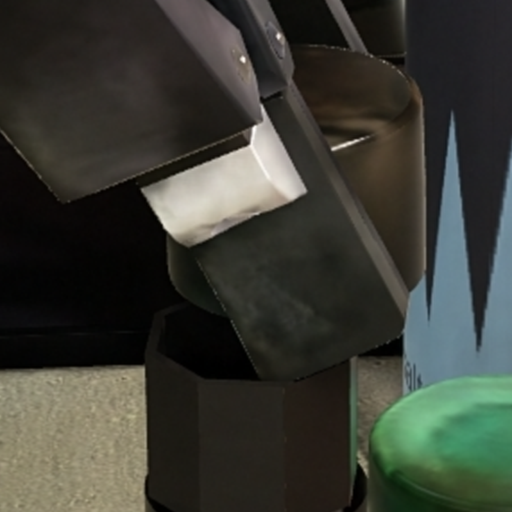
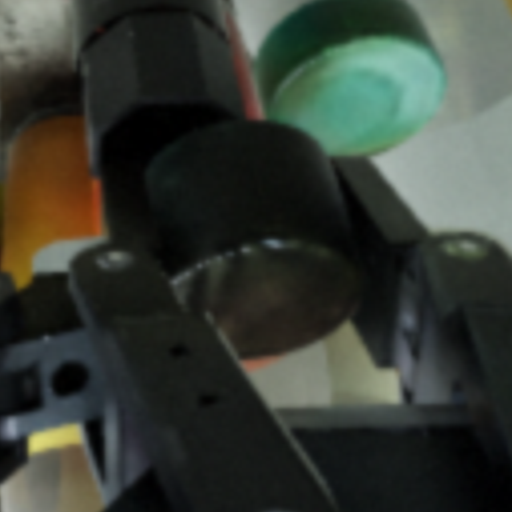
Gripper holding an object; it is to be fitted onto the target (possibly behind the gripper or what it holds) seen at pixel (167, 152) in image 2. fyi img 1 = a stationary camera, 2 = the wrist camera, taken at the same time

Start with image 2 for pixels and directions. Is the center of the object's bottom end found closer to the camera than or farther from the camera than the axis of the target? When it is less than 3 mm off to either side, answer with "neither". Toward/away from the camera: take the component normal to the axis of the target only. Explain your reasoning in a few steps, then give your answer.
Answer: Image 2: leading end at [233, 188], target at [167, 152]
Image 1: leading end at [297, 267], target at [251, 336]
Let g be the gap along the axis, d the offset away from image 2's camera, and s the offset to the right in image 2
s ≈ 10.0 mm
In image 2 it looks 8.1 mm out along the axis: 0.74 g + 0.68 d - 0.03 s = 8.1
In image 1 it looks 6.2 mm across the axis (right is positive): 0.99 d - 0.12 s = 6.2
Solving: g = 4.5 mm, d = 7.5 mm
=> Farther
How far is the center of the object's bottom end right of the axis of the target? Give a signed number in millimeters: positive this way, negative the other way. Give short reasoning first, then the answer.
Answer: Leading end at [233, 188], target at [167, 152]
Gap along the axis ≈ 4.5 mm
Pushed straight on, it lands at [229, 169]
Its miss has a component of 57.3 px right
Scale that way ≈ 5.74 px/mm
Offset = 57.3 / 5.74 = 10.0 mm
=> 10.0
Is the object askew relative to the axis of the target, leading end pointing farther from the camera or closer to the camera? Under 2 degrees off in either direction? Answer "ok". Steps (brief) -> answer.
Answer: Leading end at [233, 188]
20 mm back along its center line: [253, 279]
If it were straight, that would be at [253, 280]
The difference has a component of 1.3 px closer to the camera
At about 3.48 px/mm, that's 1.3 / 3.48 = 0.4 mm
Its tail end leans asin(0.4 / 20) = 1° that way, so its leading end points farther from the camera
=> ok
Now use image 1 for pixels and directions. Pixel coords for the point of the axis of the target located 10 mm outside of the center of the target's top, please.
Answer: [250, 269]
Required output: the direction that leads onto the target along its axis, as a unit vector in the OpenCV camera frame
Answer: [0.01, 0.88, 0.47]
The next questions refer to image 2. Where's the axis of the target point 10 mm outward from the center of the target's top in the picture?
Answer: [174, 195]
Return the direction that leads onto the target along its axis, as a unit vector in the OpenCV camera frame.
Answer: [-0.04, -0.76, 0.65]
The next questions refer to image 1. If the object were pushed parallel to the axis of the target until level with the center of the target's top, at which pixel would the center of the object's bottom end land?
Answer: [297, 297]
